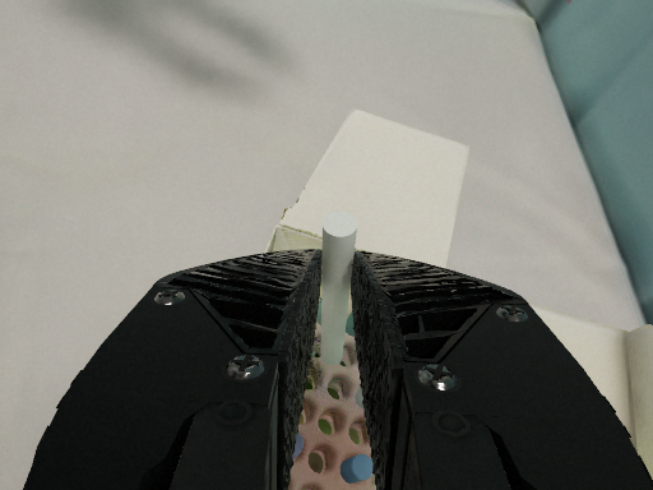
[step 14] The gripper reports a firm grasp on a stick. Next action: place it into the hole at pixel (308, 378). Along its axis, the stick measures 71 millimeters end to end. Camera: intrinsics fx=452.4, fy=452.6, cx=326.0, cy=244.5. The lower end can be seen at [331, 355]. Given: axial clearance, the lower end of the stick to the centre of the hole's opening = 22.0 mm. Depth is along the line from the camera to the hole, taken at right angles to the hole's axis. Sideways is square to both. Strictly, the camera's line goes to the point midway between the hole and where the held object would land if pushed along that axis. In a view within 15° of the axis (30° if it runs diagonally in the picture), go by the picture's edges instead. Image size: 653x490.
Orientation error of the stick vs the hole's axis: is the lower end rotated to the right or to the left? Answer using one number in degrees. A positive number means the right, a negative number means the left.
12
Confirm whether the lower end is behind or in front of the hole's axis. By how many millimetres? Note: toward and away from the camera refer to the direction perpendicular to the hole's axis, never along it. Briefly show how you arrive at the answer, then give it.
Lower end at [331, 355], hole at [308, 378]
Gap along the axis ≈ 22.0 mm
Pushed straight in, it lands at [322, 371]
Its miss has a component of 13.0 px away from the viewer
Scale that way ≈ 2.46 px/mm
Offset = 13.0 / 2.46 = 5.3 mm
Answer: behind, 5.3 mm
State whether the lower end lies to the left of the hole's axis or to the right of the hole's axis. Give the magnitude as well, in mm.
right, 3.3 mm
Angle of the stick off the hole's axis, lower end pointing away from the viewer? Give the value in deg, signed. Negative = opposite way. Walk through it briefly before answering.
Lower end at [331, 355]
50 mm back along its center line: [336, 273]
If it were straight, that would be at [363, 302]
The difference has a component of 13.3 px away from the viewer
At about 3.23 px/mm, that's 13.3 / 3.23 = 4.1 mm
Its tail end leans asin(4.1 / 50) = 5° that way, so its lower end points toward the viewer
Answer: -5
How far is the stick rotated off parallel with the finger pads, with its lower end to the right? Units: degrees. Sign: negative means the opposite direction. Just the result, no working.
0
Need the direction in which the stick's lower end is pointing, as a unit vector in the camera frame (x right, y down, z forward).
[-0.02, 0.65, 0.76]
